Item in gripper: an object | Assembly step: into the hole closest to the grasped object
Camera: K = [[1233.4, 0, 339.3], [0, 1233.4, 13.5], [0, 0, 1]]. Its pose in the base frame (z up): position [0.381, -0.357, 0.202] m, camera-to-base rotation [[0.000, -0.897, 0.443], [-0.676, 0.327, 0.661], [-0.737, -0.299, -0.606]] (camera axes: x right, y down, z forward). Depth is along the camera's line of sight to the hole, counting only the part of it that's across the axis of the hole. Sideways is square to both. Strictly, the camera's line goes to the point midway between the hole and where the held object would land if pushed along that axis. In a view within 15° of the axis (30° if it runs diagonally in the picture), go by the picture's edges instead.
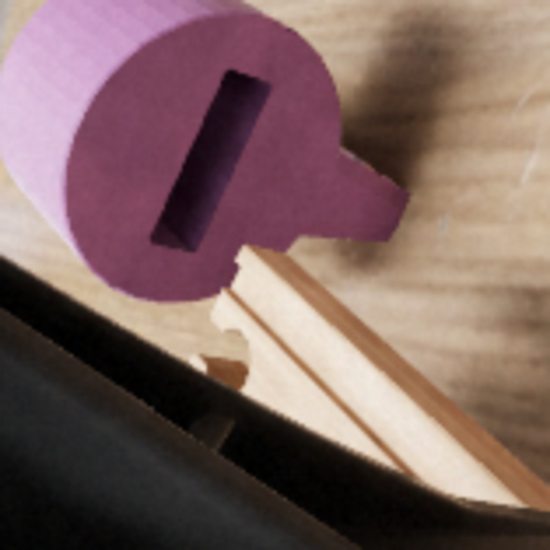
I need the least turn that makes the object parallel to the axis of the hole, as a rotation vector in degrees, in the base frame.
[-1, 0, 1]

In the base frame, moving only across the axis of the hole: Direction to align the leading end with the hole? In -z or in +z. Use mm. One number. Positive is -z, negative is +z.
-2.1

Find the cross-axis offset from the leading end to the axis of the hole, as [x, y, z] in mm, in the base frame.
[21.0, -16.0, 2.1]

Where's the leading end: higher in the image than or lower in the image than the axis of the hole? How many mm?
lower, 23.3 mm

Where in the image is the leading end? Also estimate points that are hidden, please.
x=223, y=336

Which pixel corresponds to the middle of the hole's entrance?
x=211, y=162

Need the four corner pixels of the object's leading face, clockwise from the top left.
x=241, y=241, x=287, y=252, x=205, y=427, x=157, y=422

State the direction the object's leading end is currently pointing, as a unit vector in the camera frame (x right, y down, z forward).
[-0.54, -0.30, 0.78]

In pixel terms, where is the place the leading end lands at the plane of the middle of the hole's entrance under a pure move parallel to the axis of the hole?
x=168, y=278

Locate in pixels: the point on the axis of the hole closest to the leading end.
x=270, y=211
